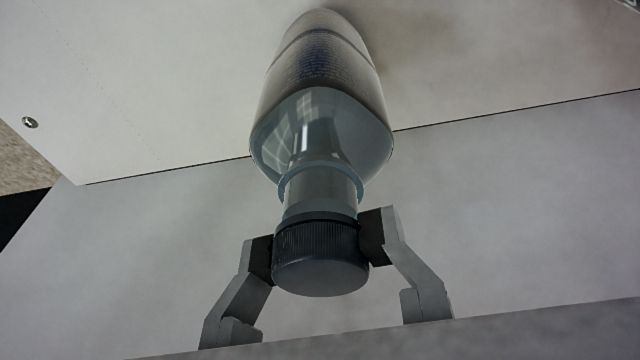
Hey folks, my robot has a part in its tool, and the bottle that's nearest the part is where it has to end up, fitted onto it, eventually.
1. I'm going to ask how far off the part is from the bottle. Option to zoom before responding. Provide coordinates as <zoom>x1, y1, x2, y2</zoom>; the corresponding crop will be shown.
<zoom>220, 140, 380, 300</zoom>
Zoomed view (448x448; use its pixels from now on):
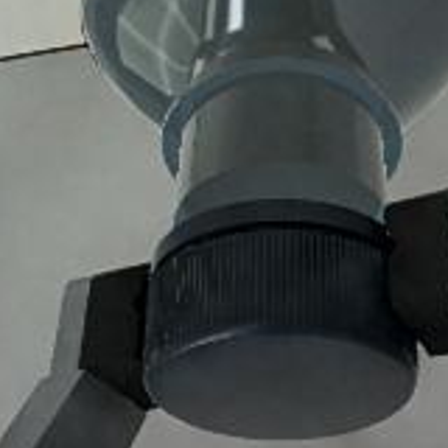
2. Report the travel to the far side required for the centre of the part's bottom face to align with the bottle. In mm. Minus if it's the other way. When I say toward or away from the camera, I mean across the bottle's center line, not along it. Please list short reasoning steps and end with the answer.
Leading end at [281, 272], bottle at [281, 232]
Gap along the axis ≈ 3.5 mm
Pushed straight on, it lands at [281, 252]
Its miss has a component of 19.8 px to the far side
Scale that way ≈ 3.92 px/mm
Offset = 19.8 / 3.92 = 5.1 mm
Answer: -5.1
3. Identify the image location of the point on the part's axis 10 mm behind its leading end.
[281, 333]
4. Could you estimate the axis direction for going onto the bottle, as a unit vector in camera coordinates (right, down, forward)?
[0.00, -0.72, 0.70]
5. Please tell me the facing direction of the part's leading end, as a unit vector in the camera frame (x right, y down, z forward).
[0.00, -0.77, 0.64]
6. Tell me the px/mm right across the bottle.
6.7
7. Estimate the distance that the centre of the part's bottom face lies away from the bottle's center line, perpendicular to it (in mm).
5.1
